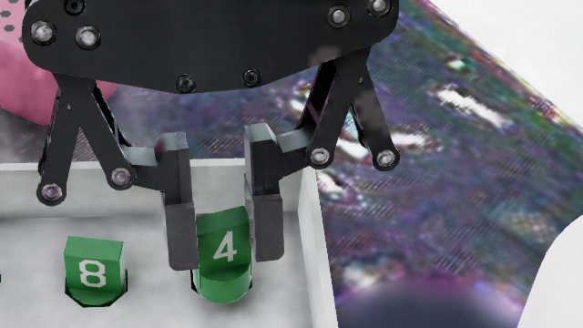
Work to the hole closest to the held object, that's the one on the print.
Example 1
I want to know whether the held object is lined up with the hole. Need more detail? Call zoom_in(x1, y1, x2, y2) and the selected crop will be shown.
zoom_in(110, 168, 270, 328)
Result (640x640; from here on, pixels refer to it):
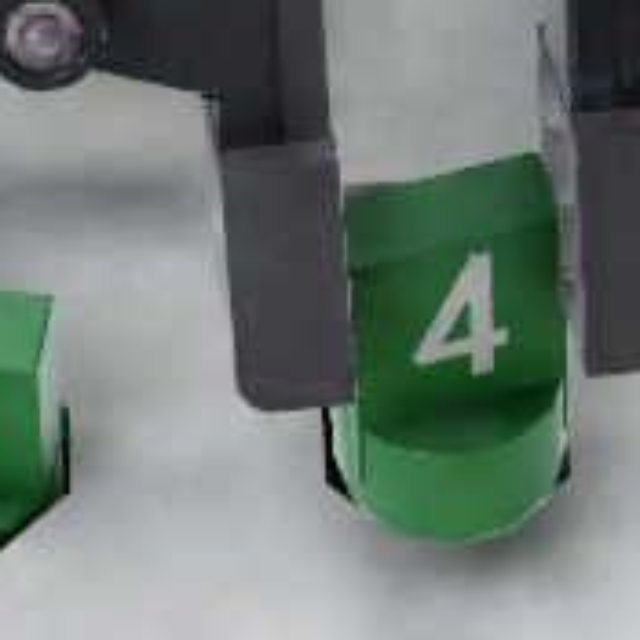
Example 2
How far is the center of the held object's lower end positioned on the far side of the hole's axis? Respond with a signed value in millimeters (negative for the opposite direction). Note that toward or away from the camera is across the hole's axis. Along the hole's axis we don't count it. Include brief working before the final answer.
Leading end at (451, 470), hole at (445, 438)
Gap along the axis ≈ 3.3 mm
Pushed straight in, it lands at (450, 497)
Its miss has a component of 58.7 px toward the camera
Scale that way ≈ 11.27 px/mm
Offset = 58.7 / 11.27 = 5.2 mm
=> -5.2
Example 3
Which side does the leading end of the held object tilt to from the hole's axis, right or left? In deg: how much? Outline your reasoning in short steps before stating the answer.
Leading end at (451, 470)
20 mm back along its center line: (445, 279)
If it were straight, that would be at (461, 301)
The difference has a component of 16.9 px left
At about 14.65 px/mm, that's 16.9 / 14.65 = 1.2 mm
Its back end leans asin(1.2 / 20) = 3° that way, so its leading end points right
=> 3 degrees right
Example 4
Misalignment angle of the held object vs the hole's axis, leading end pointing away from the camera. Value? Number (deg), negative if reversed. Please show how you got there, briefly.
If it were straight, the held object would be seen about 35° from end-on
It's seen about 41° from end-on
Its back end leans 41 - 35 = 6° away from the camera, so its leading end points toward the camera
=> -6
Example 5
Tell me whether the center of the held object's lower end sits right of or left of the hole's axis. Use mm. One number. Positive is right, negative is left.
+0.6
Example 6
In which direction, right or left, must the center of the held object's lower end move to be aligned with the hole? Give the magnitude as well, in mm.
0.6 mm left
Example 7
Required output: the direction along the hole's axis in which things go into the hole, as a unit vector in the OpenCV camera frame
[-0.08, 0.66, 0.75]
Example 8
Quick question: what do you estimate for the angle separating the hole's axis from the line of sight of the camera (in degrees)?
36
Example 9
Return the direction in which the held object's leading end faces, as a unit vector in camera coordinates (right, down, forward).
[-0.02, 0.73, 0.68]
